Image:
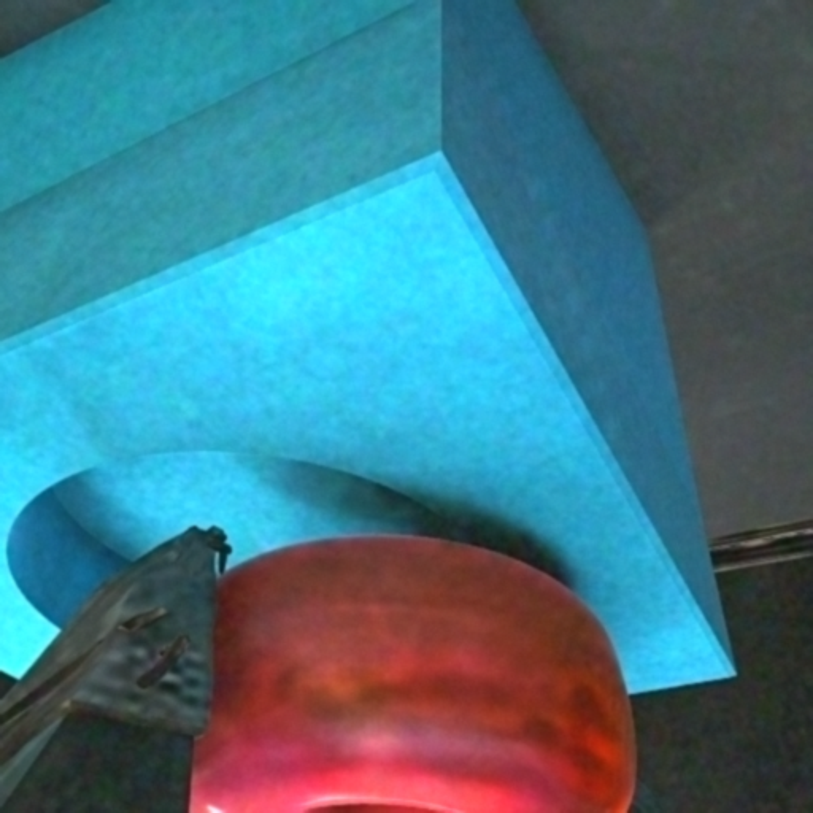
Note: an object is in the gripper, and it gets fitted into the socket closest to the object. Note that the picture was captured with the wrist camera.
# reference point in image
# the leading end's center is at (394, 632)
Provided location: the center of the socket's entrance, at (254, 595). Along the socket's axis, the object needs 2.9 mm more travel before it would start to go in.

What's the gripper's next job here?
Shift the object 19 mm to the left and 2 mm nearer to the camera. Then push it straight in.
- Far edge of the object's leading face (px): (376, 710)
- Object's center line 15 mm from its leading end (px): (388, 745)
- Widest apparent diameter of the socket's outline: 486 px
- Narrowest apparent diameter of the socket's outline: 234 px
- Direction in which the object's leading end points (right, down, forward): [0.04, -0.74, 0.67]
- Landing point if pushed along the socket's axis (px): (394, 613)
